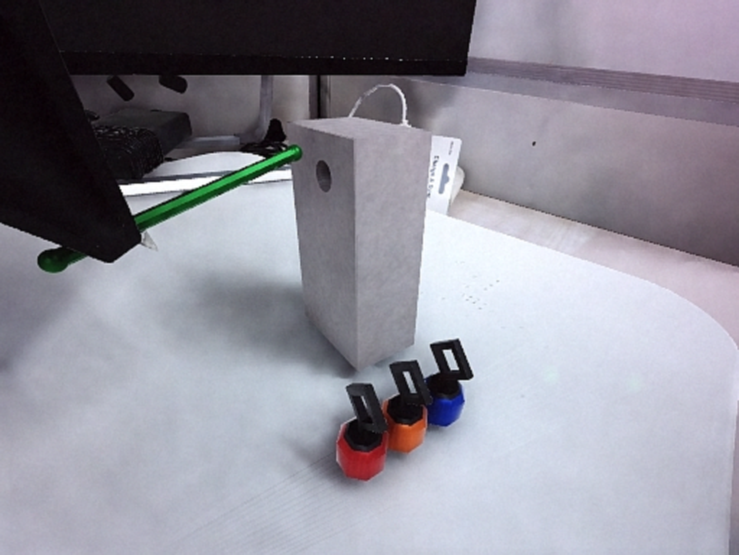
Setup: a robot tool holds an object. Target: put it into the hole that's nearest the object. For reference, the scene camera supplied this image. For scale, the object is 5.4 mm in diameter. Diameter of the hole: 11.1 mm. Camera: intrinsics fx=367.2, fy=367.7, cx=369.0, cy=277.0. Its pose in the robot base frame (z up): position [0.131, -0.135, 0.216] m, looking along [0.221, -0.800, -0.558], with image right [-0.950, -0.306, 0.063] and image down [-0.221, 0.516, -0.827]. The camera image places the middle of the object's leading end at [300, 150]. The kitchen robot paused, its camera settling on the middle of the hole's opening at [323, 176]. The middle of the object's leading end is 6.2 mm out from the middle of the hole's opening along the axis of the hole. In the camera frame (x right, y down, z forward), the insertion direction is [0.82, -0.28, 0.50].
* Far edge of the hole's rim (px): [316, 176]
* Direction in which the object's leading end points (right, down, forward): [0.62, -0.53, 0.58]
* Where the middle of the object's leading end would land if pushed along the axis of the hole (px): [316, 148]
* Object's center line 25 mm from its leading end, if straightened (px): [225, 158]
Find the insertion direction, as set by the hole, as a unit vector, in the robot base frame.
[-0.61, -0.79, 0.00]
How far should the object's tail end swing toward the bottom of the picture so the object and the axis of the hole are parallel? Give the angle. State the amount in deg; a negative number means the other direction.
-14
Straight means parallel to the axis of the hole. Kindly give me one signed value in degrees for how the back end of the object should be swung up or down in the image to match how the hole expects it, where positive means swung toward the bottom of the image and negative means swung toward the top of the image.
-14°
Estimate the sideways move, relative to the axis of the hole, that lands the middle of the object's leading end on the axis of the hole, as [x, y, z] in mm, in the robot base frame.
[-3.9, 3.0, -8.3]
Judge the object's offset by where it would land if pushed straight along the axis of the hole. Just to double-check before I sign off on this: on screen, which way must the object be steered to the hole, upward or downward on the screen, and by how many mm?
Downward, 9 mm
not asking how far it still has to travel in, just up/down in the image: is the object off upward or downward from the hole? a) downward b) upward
b
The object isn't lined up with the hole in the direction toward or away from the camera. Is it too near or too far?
Too far
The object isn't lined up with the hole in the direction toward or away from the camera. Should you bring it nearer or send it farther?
Nearer
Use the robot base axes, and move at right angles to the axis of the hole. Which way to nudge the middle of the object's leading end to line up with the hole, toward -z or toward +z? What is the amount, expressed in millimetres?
8 mm -z
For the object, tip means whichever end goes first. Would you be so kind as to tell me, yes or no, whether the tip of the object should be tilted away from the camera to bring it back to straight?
No
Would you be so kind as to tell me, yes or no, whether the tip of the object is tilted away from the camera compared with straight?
Yes
